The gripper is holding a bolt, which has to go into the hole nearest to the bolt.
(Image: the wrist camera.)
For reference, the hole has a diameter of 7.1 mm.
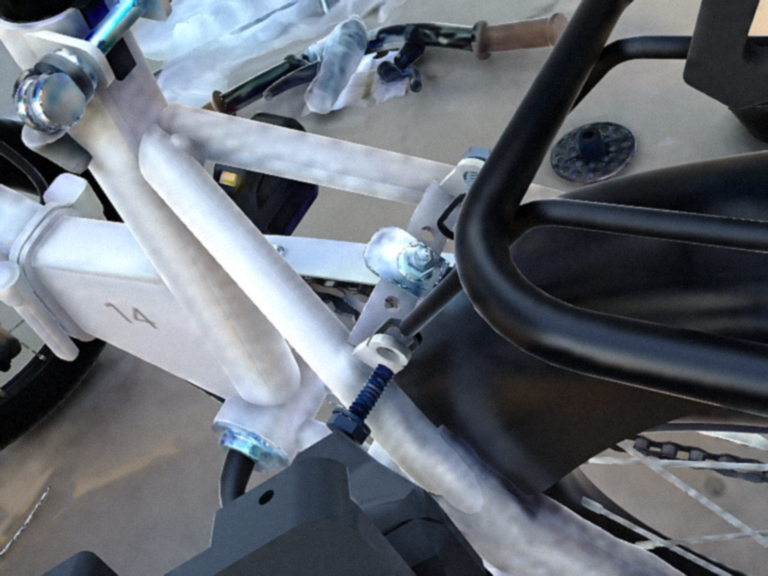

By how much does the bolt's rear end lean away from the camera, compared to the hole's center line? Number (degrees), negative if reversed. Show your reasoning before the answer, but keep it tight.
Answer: If it were straight, the bolt would be seen about 67° from end-on
It's seen about 71° from end-on
Its rear end leans 71 - 67 = 4° further from the camera, so its leading end points nearer to the camera
=> 4
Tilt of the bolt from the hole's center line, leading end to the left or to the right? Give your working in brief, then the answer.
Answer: Leading end at (386, 370)
20 mm back along its center line: (346, 429)
If it were straight, that would be at (355, 432)
The difference has a component of 8.7 px to the left
At about 3.76 px/mm, that's 8.7 / 3.76 = 2.3 mm
Its rear end leans asin(2.3 / 20) = 7° that way, so its leading end points to the right
=> right
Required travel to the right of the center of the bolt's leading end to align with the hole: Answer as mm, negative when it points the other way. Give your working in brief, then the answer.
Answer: Leading end at (386, 370), hole at (387, 354)
Gap along the axis ≈ 3.7 mm
Pushed straight in, it lands at (391, 359)
Its miss has a component of 5.3 px to the right
Scale that way ≈ 3.59 px/mm
Offset = 5.3 / 3.59 = 1.5 mm
=> -1.5
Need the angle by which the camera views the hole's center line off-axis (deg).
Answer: 66°
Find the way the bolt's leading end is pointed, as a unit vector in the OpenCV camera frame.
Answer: [0.53, -0.75, 0.40]
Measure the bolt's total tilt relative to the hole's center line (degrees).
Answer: 8°
